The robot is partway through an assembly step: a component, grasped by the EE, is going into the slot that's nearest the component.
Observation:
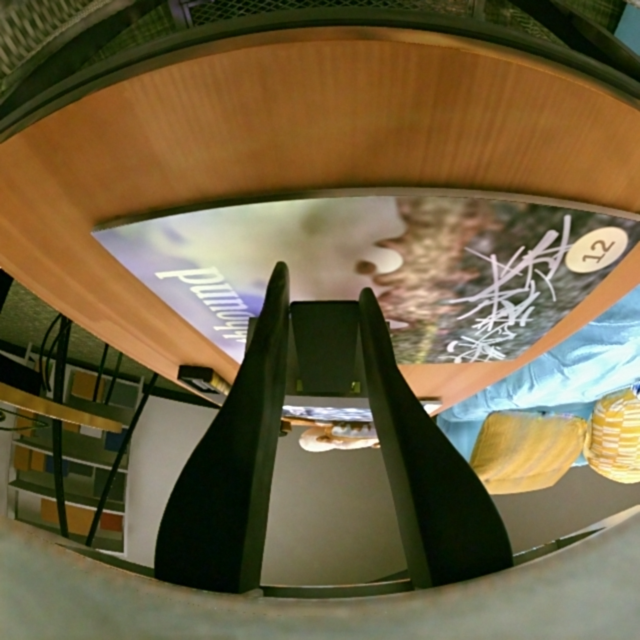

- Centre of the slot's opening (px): [328, 386]
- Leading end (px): [327, 390]
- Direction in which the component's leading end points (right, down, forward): [0.04, 0.65, 0.76]
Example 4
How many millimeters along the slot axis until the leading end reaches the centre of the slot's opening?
Hard to tell from nearly end-on: probably 0 to 19 mm. A side view would settle it.
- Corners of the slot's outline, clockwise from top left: [302, 381], [354, 382], [354, 391], [302, 389]
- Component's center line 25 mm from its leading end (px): [326, 365]
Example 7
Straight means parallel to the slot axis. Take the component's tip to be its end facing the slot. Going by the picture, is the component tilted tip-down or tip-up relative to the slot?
tip-down
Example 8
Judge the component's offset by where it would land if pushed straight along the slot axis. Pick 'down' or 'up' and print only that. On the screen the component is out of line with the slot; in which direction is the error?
down
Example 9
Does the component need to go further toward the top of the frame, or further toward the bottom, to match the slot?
Further toward the top
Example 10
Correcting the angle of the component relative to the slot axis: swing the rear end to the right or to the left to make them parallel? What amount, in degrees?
2° right
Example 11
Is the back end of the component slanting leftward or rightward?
It slants leftward.
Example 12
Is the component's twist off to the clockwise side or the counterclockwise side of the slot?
counterclockwise
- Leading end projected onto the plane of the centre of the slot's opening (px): [327, 393]
